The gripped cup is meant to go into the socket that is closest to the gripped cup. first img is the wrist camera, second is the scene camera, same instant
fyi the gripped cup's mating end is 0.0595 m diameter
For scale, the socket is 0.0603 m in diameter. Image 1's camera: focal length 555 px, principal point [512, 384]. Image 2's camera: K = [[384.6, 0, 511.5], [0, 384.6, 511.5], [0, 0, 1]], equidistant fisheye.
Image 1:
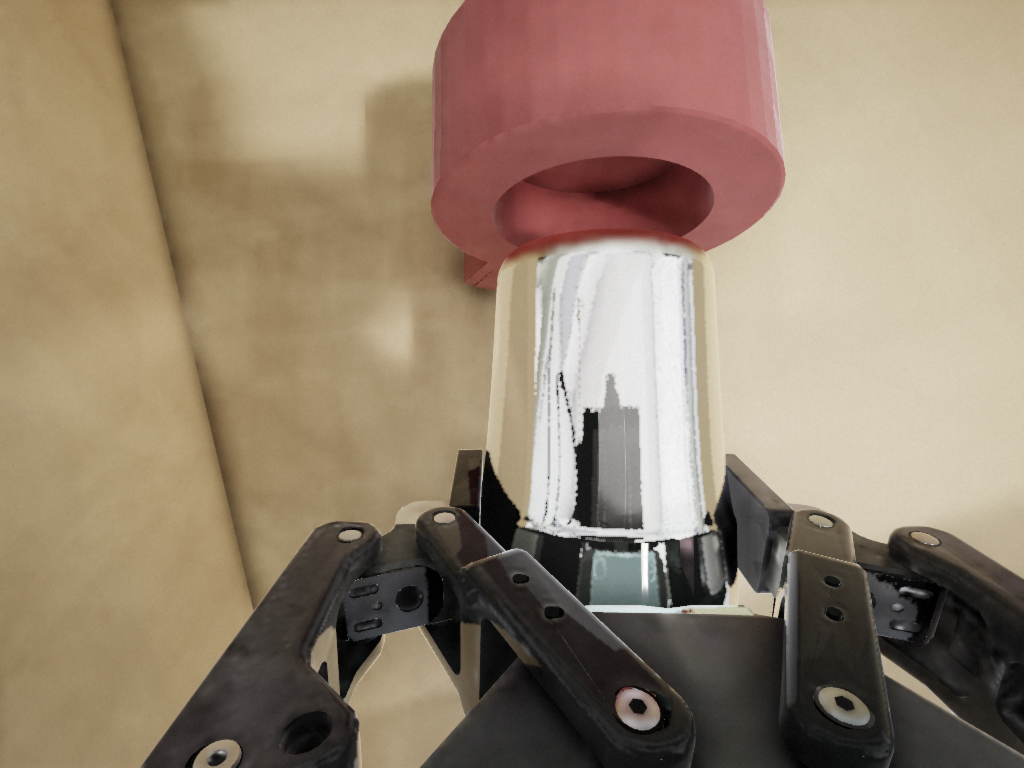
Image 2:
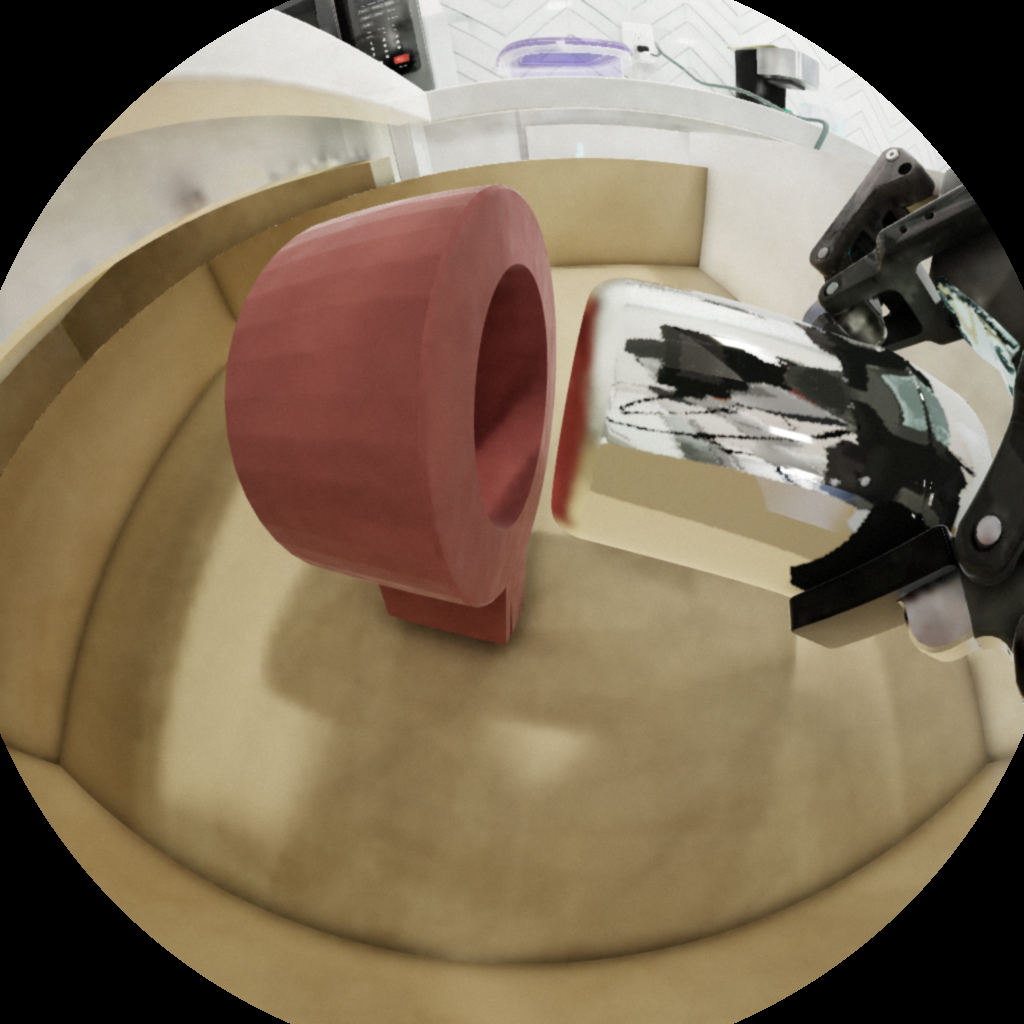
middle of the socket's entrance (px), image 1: [599, 217]
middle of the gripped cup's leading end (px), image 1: [602, 257]
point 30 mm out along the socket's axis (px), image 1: [604, 321]
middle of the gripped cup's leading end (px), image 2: [574, 402]
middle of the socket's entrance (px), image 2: [522, 397]
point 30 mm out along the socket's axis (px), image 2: [656, 411]
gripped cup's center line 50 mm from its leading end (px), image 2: [777, 453]
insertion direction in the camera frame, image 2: [-0.96, -0.14, 0.24]
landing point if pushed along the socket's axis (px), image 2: [522, 397]
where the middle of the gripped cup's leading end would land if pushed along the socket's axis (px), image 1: [600, 218]
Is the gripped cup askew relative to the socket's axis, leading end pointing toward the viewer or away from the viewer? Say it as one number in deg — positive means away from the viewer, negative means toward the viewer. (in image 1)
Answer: -5.7
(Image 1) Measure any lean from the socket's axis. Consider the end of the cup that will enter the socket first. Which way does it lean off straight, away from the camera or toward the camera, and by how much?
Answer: Toward the camera, 5.7°
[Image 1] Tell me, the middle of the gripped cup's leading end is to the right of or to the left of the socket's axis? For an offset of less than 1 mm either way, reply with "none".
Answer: none
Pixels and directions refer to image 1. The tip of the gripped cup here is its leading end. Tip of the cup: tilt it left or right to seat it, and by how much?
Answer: Left by 2.5°
